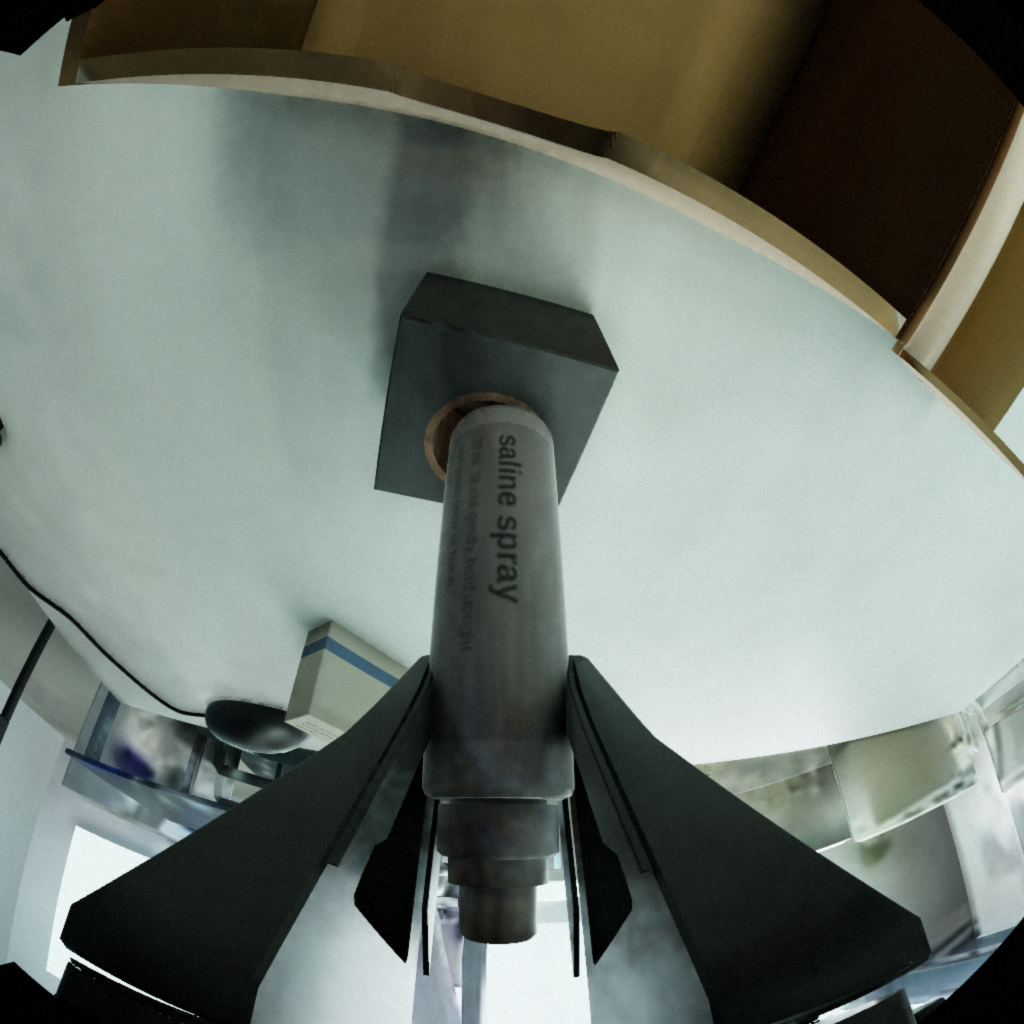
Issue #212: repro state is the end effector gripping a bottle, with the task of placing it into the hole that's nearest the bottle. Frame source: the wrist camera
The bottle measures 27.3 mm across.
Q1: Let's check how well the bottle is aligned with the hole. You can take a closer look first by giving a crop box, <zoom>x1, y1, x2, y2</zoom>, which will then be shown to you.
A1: <zoom>270, 290, 800, 820</zoom>
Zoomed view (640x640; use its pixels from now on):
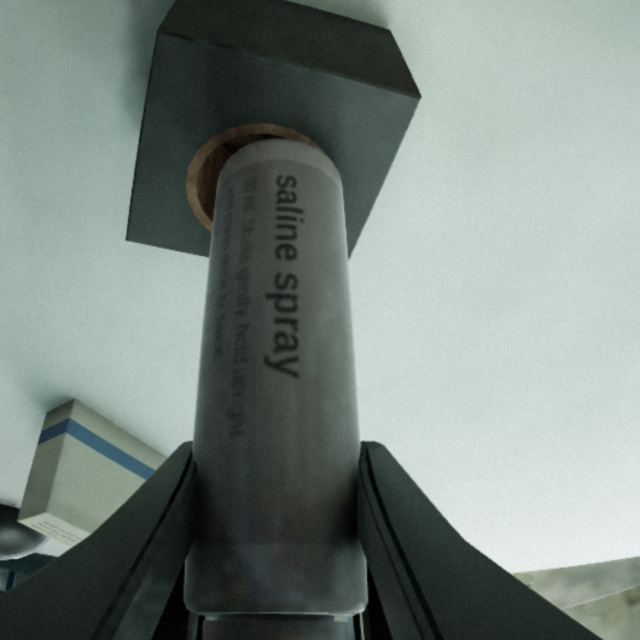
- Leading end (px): (279, 180)
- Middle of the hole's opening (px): (261, 190)
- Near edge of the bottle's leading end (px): (282, 134)
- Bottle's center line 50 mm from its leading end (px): (277, 385)
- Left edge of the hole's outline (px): (196, 188)
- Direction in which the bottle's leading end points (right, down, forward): [0.00, -0.80, 0.60]
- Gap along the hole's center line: 2.2 mm
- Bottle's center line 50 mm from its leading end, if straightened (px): (277, 353)
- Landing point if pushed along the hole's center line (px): (279, 175)

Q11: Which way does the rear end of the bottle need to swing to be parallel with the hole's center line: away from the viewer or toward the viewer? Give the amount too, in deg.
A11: Toward, 11°

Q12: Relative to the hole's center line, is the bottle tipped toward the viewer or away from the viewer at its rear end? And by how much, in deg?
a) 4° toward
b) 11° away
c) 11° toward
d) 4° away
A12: b

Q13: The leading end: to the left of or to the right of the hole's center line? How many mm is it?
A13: Right, 4.1 mm

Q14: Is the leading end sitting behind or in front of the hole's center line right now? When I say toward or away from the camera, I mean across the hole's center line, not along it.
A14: In front
